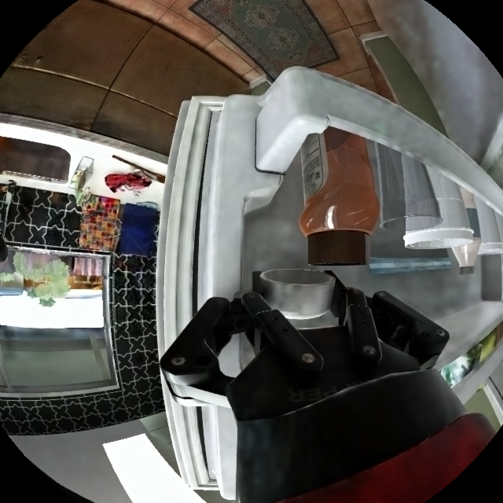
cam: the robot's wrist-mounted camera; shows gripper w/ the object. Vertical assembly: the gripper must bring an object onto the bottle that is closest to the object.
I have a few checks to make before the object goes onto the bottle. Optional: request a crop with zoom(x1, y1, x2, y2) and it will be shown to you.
zoom(190, 120, 450, 380)
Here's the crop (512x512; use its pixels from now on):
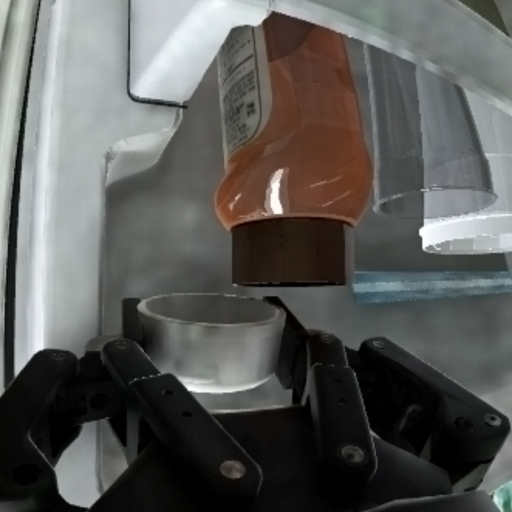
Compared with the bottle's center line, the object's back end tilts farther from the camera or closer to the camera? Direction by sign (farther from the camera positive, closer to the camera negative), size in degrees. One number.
11
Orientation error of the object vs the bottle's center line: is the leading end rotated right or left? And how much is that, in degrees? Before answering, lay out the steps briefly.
Leading end at (211, 306)
20 mm back along its center line: (208, 359)
If it were straight, that would be at (210, 361)
The difference has a component of 3.2 px left
At about 2.68 px/mm, that's 3.2 / 2.68 = 1.2 mm
Its back end leans asin(1.2 / 20) = 3° that way, so its leading end points right
So: 3 degrees right
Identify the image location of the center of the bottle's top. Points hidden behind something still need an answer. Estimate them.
(292, 285)
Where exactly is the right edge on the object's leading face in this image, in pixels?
(286, 311)
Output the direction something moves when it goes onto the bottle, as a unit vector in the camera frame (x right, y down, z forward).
[0.02, -1.00, 0.09]
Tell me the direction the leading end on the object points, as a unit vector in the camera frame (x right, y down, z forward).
[0.02, -0.99, -0.10]
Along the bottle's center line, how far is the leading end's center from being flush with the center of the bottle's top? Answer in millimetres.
7.9 mm
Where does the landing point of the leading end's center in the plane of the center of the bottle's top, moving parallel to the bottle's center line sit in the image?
(212, 284)
